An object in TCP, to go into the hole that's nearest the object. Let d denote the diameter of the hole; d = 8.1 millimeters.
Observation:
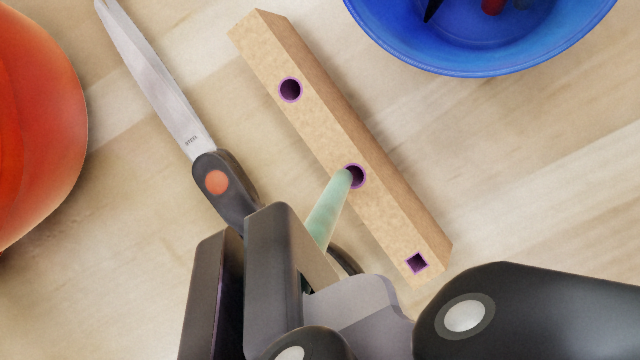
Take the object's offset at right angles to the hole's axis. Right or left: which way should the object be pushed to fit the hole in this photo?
It should be pushed to the right.
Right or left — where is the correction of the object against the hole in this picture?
Right
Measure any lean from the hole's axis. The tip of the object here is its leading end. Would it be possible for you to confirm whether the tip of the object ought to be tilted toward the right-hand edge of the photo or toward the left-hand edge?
It ought to be tilted toward the right-hand edge.
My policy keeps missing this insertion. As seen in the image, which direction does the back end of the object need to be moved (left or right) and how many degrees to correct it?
Left, 8 degrees
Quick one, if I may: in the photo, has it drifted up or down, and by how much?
Down, 0.7 mm
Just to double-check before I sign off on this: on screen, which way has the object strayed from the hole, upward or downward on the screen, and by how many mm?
Downward, 0.7 mm
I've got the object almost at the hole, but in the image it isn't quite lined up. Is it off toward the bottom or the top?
bottom
